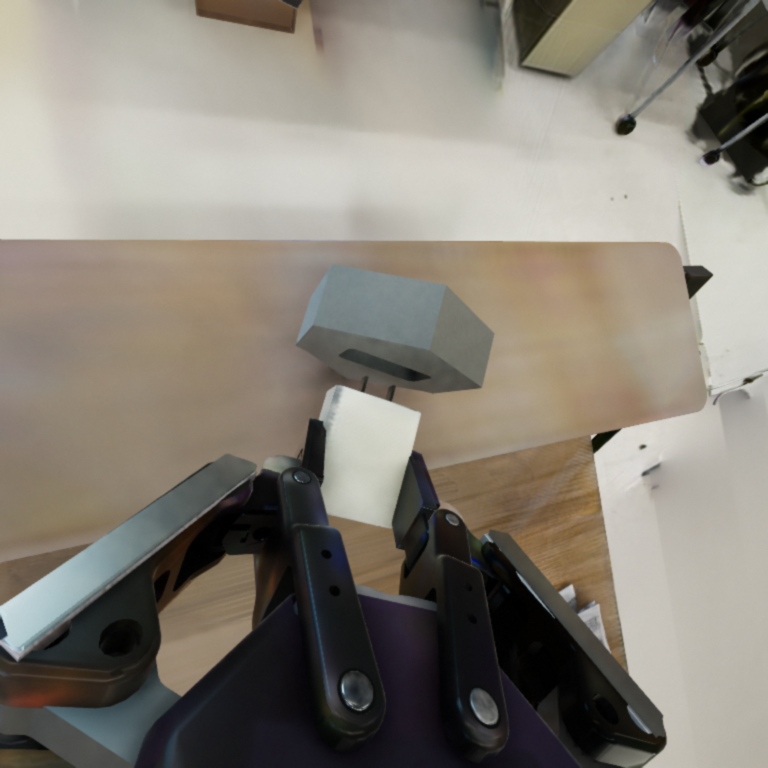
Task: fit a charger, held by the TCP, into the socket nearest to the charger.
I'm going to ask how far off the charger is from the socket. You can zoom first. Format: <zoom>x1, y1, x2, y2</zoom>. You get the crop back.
<zoom>220, 290, 520, 590</zoom>
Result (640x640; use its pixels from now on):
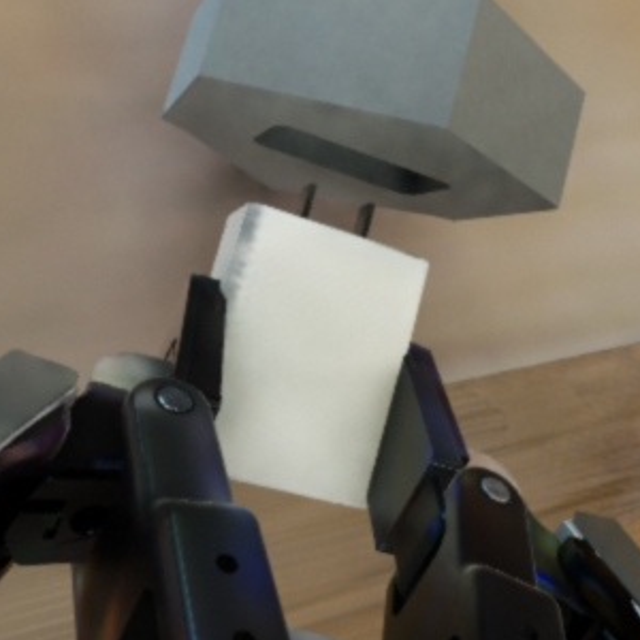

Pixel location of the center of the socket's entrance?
(349, 163)

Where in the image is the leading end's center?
(339, 195)

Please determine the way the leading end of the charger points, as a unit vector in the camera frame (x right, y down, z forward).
[0.25, -0.94, 0.23]

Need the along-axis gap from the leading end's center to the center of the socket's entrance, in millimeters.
7.8 mm

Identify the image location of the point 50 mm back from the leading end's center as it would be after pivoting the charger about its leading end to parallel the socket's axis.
(270, 443)

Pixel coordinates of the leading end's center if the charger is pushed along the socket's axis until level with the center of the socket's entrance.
(349, 159)

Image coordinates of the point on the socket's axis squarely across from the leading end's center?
(340, 198)

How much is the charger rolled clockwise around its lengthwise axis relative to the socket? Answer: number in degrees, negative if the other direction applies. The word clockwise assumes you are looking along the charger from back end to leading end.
-2

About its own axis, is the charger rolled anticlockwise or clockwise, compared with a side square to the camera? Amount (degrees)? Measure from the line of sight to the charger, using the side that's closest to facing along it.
clockwise, 16°

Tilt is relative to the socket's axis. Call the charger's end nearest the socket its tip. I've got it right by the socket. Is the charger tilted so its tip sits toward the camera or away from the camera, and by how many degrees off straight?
Tip away from the camera, 3°

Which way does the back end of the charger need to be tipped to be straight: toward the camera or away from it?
The back end needs to be tipped away from the camera.

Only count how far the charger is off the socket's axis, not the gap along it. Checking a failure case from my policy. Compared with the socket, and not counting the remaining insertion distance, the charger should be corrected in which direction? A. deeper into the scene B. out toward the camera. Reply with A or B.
A

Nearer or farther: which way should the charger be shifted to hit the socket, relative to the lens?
Farther
